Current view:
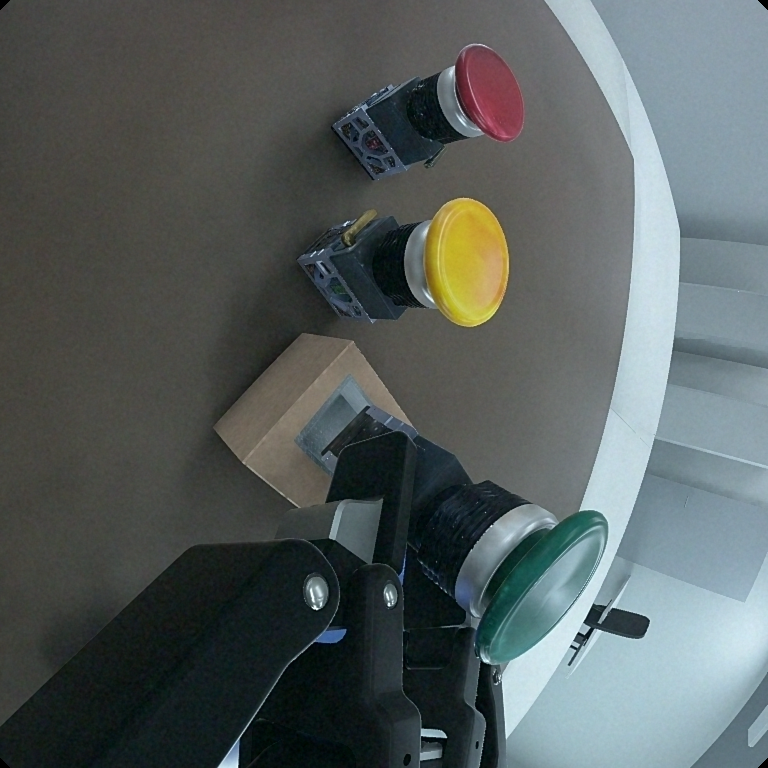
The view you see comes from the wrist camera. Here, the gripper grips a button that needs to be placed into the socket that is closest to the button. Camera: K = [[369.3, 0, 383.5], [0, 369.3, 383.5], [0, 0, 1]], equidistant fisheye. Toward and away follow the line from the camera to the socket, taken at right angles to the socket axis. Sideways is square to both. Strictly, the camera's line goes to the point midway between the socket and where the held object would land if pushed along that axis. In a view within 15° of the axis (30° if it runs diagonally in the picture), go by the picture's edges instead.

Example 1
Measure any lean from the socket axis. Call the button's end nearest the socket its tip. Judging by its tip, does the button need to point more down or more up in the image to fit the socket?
down
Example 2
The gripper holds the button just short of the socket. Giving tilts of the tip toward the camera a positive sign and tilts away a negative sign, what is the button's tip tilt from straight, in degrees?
-6°
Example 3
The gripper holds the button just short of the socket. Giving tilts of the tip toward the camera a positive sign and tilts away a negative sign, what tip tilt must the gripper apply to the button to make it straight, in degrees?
+6°
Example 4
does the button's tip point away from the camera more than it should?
yes
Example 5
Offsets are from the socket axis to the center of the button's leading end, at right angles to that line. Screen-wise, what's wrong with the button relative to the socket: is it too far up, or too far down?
It's too far down on the screen.
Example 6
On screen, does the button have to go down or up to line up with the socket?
Up
